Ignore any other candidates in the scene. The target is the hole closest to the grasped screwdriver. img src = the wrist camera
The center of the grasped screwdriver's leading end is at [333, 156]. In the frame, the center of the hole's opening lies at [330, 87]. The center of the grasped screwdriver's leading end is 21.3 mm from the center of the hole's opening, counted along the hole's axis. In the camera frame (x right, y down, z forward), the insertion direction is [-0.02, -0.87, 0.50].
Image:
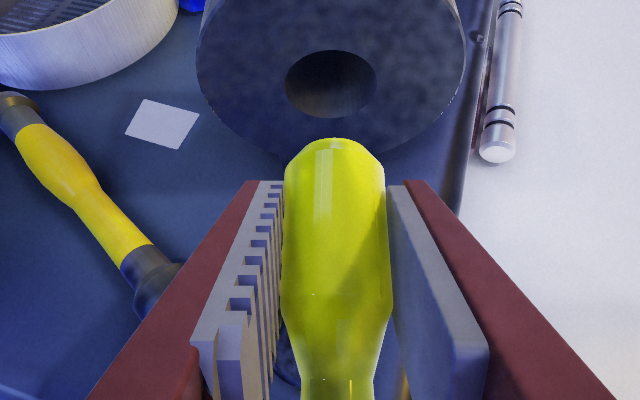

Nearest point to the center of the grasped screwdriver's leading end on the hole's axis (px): [333, 164]
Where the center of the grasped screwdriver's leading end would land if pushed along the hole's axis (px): [330, 78]
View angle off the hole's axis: 45°
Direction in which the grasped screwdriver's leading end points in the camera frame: [0.00, -0.90, 0.44]

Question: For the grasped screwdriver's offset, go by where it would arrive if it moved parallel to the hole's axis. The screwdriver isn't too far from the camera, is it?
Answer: No, it isn't.

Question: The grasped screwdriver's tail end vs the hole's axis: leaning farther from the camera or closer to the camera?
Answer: Farther

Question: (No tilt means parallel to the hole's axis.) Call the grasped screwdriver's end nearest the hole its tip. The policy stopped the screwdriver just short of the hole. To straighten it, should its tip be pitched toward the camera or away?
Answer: Its tip should be pitched away from the camera.
